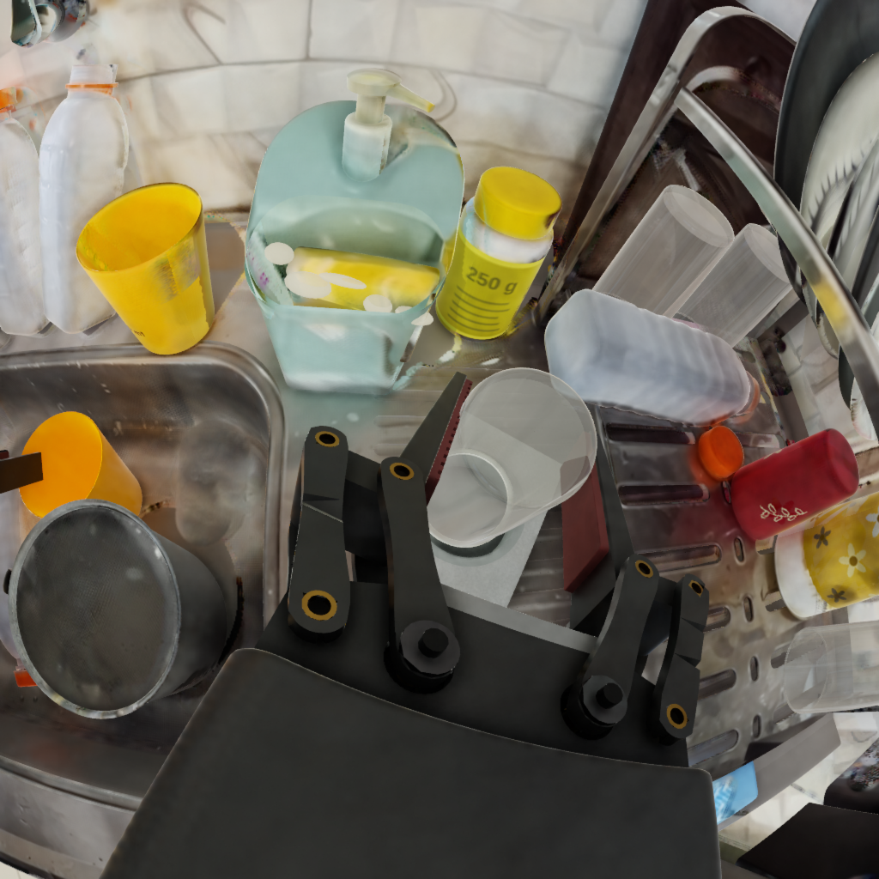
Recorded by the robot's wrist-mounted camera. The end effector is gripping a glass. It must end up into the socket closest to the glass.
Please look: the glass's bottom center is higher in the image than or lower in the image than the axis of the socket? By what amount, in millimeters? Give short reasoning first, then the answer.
Bottom at (464, 497), socket at (467, 504)
Gap along the axis ≈ 4.9 mm
Pushed straight in, it lands at (462, 499)
Its miss has a component of 4.6 px toward the top of the picture
Scale that way ≈ 1.56 px/mm
Offset = 4.6 / 1.56 = 2.9 mm
=> 2.9 mm higher
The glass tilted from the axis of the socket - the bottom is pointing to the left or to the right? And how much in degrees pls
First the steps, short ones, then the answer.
Bottom at (464, 497)
50 mm back along its center line: (482, 480)
If it were straight, that would be at (488, 469)
The difference has a component of 6.1 px to the left
At about 1.92 px/mm, that's 6.1 / 1.92 = 3.2 mm
Its back end leans asin(3.2 / 50) = 4° that way, so its bottom points to the right
=> 4 degrees right
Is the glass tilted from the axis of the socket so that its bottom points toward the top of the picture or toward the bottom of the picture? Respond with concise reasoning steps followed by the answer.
Bottom at (464, 497)
50 mm back along its center line: (482, 480)
If it were straight, that would be at (488, 469)
The difference has a component of 11.7 px toward the bottom of the picture
At about 1.88 px/mm, that's 11.7 / 1.88 = 6.2 mm
Its back end leans asin(6.2 / 50) = 7° that way, so its bottom points toward the top of the picture
=> Up
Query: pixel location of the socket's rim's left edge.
(414, 501)
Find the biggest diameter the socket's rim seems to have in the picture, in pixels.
106
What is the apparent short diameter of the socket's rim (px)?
99
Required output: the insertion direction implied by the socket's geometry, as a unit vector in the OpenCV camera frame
[-0.19, 0.40, 0.89]
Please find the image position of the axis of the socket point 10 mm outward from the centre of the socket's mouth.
(472, 500)
